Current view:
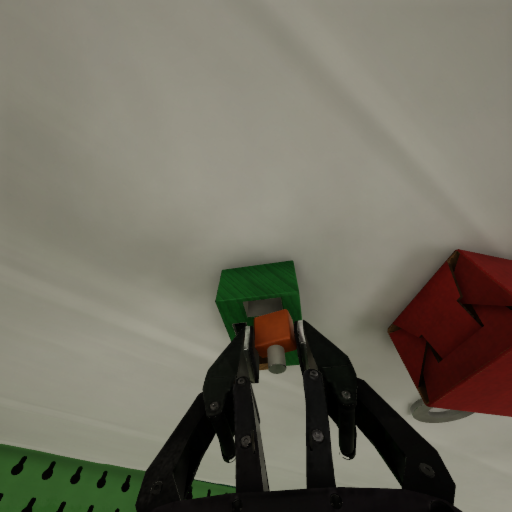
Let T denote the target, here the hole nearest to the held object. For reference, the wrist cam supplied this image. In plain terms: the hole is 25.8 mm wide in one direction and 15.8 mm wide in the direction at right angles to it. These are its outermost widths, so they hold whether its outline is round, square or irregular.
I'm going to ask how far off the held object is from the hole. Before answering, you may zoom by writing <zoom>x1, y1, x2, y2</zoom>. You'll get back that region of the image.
<zoom>220, 270, 350, 400</zoom>
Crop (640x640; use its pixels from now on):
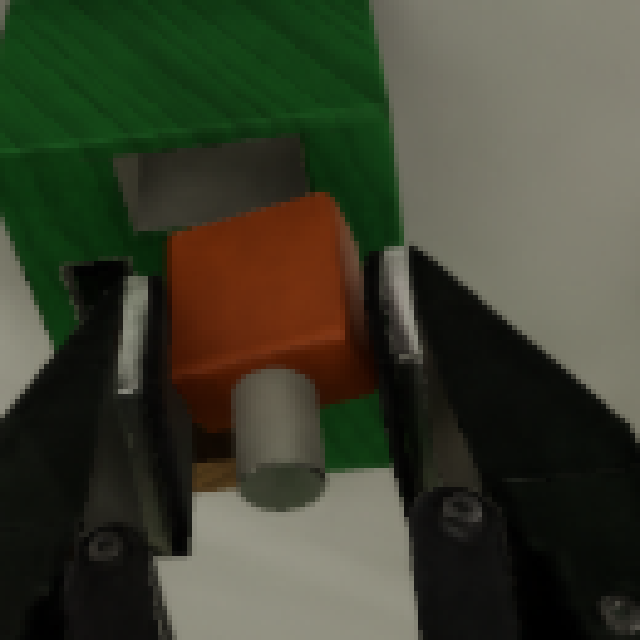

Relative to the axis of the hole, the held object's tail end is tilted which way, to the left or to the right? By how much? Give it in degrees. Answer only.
1.4 deg right

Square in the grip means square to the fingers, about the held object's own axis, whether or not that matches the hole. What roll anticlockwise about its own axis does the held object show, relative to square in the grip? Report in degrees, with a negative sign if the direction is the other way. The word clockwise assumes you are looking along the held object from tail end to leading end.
13.4

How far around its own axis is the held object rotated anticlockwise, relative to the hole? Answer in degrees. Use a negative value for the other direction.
11.9

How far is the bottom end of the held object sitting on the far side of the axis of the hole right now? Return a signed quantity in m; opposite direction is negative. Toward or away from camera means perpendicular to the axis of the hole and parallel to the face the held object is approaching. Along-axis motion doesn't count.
0.003

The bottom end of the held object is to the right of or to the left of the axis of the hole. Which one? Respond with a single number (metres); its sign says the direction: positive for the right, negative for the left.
0.006

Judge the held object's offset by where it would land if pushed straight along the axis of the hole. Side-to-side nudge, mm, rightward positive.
-6 mm

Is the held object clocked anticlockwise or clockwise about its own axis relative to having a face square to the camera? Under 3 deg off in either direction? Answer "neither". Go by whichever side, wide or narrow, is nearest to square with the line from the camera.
Anticlockwise

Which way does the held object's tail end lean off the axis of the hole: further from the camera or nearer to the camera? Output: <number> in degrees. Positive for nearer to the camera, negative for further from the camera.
1.3
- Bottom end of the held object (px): (260, 235)
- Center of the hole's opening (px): (213, 189)
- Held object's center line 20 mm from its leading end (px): (271, 362)
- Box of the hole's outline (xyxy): [108, 136, 315, 238]
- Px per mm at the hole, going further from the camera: 4.9
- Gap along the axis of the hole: 0.006 m
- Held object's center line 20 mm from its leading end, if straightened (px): (267, 365)
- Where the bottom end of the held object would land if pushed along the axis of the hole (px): (258, 203)
